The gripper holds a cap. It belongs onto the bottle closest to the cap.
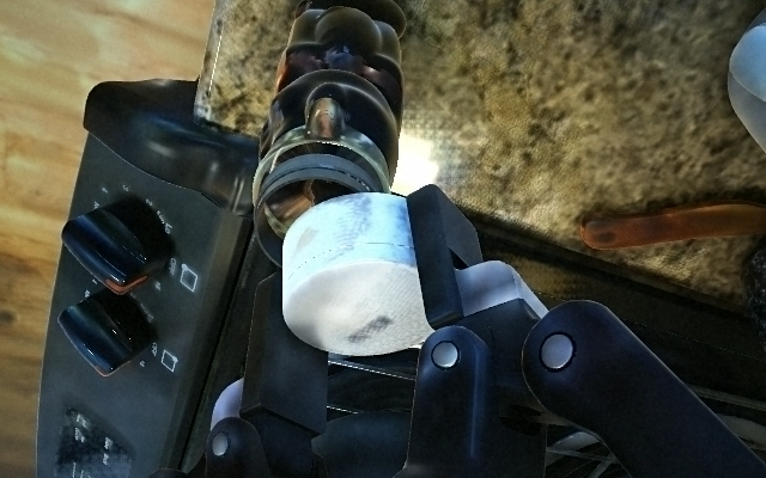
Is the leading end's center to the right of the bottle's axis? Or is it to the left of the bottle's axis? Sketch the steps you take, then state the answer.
Leading end at x=365, y=250, bottle at x=317, y=231
Gap along the axis ≈ 7.6 mm
Pushed straight on, it lands at x=365, y=232
Its miss has a component of 47.9 px to the right
Scale that way ≈ 3.83 px/mm
Offset = 47.9 / 3.83 = 12.5 mm
Answer: right

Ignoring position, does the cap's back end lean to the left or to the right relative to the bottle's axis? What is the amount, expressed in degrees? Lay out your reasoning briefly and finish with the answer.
Leading end at x=365, y=250
10 mm back along its center line: x=367, y=282
If it were straight, that would be at x=364, y=276
The difference has a component of 3.8 px to the right
At about 4.2 px/mm, that's 3.8 / 4.2 = 0.9 mm
Its back end leans asin(0.9 / 10) = 5° that way, so its leading end points to the left
Answer: 5° right

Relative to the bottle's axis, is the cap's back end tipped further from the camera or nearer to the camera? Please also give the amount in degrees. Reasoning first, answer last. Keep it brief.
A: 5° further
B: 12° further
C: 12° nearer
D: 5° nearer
If it were straight, the cap would be seen about 38° from end-on
It's seen about 50° from end-on
Its back end leans 50 - 38 = 12° further from the camera, so its leading end points nearer to the camera
Answer: B

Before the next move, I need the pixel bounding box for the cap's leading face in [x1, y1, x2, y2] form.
[283, 192, 446, 297]

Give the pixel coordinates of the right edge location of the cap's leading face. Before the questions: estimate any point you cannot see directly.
x=444, y=251

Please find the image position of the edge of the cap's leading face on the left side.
x=282, y=249

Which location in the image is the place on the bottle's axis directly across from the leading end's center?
x=315, y=248

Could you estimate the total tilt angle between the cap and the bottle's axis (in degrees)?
13
